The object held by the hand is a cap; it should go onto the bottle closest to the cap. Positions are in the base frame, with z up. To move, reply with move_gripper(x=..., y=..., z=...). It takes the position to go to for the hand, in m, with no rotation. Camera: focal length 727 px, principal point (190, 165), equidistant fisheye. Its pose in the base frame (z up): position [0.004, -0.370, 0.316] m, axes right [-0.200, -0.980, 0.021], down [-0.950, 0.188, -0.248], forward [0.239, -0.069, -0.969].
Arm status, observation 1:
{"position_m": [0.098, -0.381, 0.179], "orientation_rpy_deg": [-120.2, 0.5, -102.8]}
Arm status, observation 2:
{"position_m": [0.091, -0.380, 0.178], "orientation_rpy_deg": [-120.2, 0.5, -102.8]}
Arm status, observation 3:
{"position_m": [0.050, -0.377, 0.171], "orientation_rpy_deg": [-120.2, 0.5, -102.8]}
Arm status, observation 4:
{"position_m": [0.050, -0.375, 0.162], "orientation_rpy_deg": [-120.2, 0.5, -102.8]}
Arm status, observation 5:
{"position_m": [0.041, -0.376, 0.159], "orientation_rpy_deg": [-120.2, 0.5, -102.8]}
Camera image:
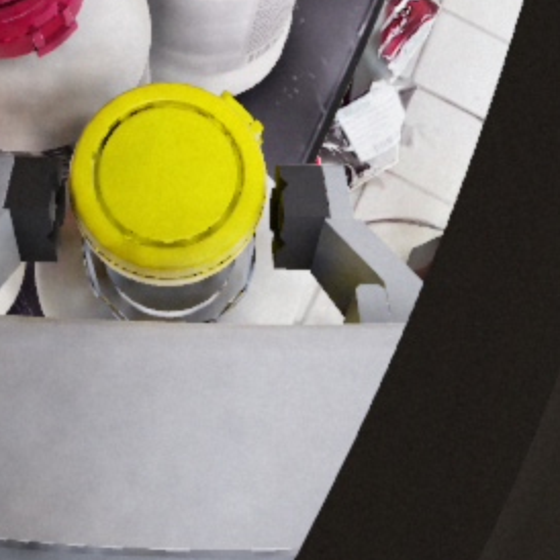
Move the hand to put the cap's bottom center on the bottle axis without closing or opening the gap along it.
move_gripper(x=0.028, y=-0.373, z=0.159)
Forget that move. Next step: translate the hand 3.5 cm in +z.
move_gripper(x=0.041, y=-0.376, z=0.194)
